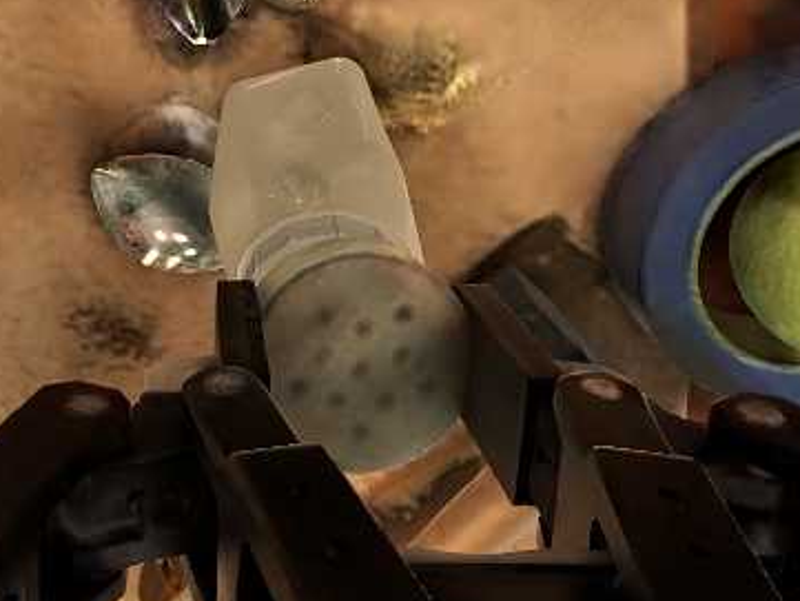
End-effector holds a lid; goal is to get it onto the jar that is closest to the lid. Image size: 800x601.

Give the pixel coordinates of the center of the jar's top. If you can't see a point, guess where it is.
(329, 312)
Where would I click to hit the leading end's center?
(344, 337)
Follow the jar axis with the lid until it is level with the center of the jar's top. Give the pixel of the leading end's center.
(341, 317)
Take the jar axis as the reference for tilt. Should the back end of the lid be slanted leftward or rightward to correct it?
It should be slanted leftward.
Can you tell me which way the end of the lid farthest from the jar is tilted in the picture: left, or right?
Right
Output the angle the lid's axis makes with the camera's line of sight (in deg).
21°
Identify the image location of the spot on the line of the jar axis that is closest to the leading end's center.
(332, 332)
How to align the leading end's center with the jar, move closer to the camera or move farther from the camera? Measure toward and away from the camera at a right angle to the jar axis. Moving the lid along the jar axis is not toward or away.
closer
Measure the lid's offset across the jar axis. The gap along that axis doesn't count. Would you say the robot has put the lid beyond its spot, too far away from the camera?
Yes
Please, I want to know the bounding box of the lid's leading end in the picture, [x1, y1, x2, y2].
[239, 235, 449, 439]
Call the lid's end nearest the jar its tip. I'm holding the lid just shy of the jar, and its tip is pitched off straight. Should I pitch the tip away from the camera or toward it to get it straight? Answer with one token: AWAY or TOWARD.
TOWARD
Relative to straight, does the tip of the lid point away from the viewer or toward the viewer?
away
